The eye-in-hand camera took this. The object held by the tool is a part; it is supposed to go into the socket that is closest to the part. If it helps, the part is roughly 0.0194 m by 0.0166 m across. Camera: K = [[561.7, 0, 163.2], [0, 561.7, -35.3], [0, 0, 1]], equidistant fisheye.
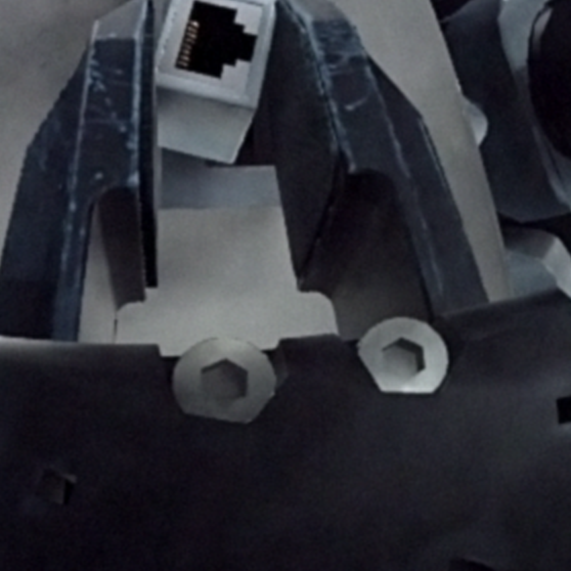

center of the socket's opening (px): (246, 117)
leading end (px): (203, 111)
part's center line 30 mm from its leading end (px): (213, 51)
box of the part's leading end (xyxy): [152, 61, 252, 165]
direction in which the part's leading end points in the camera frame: [0.01, 0.55, 0.84]
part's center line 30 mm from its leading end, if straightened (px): (257, 92)
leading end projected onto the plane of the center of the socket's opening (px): (196, 114)

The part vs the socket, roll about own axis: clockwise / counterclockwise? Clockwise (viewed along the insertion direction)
clockwise

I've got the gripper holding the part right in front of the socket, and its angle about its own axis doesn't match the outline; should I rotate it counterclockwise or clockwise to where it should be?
Rotate it 16° counterclockwise.

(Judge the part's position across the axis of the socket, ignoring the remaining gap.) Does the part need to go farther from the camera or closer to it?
Farther from the camera, by 10.9 mm.

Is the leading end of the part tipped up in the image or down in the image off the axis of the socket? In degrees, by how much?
down, 16 deg

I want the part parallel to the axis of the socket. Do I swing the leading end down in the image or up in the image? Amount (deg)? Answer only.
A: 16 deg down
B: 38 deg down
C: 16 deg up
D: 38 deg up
C

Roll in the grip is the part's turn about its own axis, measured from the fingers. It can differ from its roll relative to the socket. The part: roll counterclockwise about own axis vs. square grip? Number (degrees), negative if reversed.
-16

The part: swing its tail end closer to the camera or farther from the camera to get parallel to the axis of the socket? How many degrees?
farther, 9 deg

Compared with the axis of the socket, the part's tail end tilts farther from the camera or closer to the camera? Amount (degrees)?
closer, 9 deg
